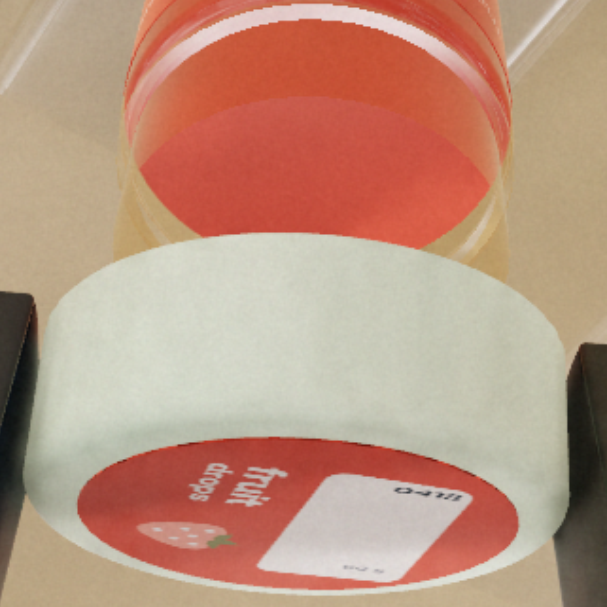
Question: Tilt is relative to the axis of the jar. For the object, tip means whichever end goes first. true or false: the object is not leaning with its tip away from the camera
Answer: true

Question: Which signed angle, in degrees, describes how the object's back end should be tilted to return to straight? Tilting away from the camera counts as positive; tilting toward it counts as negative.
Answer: -20.3°

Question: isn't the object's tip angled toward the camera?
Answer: yes

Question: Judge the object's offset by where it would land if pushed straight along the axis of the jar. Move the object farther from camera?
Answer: Yes
